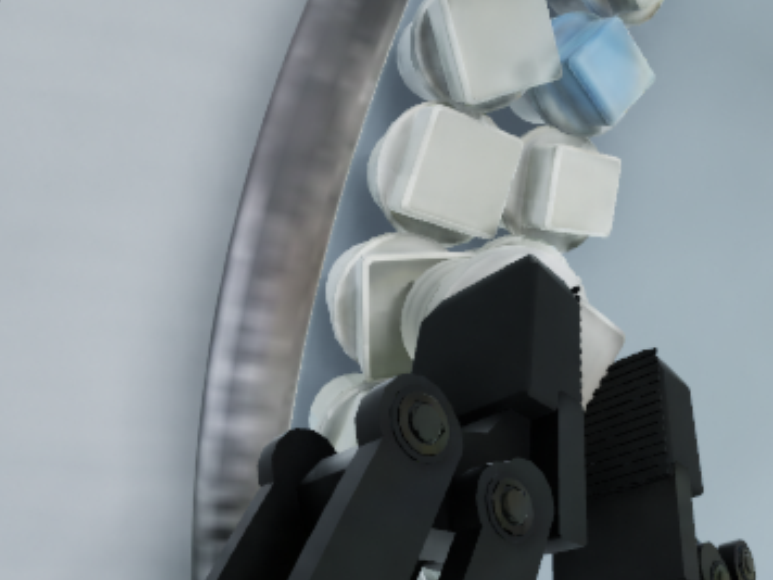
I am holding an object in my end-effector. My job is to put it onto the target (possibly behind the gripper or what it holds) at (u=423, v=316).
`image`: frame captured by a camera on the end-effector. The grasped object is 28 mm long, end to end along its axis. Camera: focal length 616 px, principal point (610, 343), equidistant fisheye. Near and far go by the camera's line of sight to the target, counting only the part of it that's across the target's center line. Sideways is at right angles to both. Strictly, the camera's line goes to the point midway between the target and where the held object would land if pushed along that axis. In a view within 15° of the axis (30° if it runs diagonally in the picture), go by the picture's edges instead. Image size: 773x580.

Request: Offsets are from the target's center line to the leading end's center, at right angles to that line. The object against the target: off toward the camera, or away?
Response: away

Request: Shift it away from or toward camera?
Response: Toward

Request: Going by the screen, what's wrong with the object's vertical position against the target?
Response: It's high

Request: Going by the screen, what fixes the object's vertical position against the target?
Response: Bring it lower
